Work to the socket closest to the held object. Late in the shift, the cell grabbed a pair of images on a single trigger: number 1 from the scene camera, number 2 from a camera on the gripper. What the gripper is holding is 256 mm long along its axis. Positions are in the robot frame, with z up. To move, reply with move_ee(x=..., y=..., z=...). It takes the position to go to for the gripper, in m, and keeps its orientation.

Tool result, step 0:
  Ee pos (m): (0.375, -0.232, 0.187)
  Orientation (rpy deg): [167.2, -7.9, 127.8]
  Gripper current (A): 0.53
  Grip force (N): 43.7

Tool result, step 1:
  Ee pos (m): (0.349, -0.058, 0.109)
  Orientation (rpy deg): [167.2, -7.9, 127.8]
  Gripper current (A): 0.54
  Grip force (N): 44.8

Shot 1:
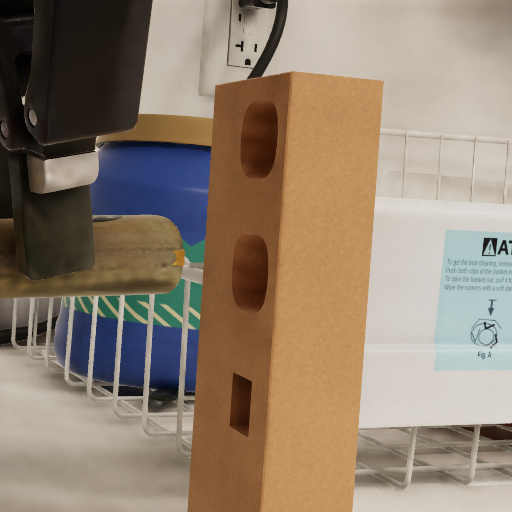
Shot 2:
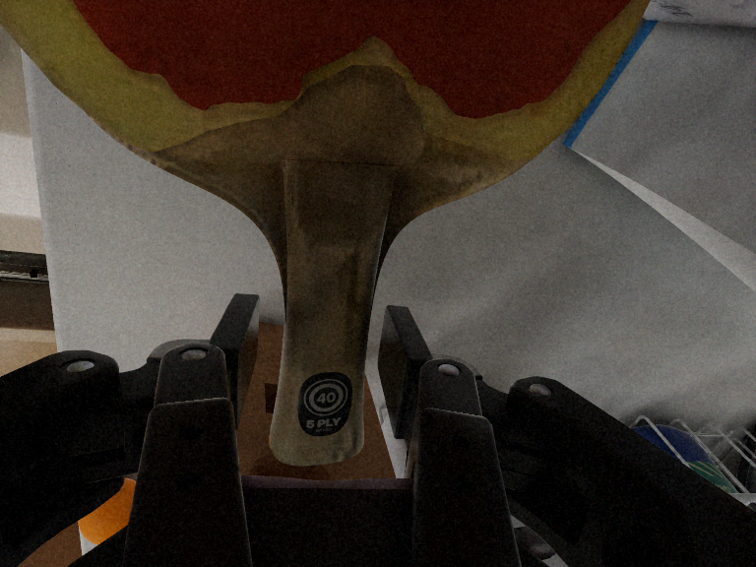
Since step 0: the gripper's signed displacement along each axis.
(-0.026, 0.174, -0.078)
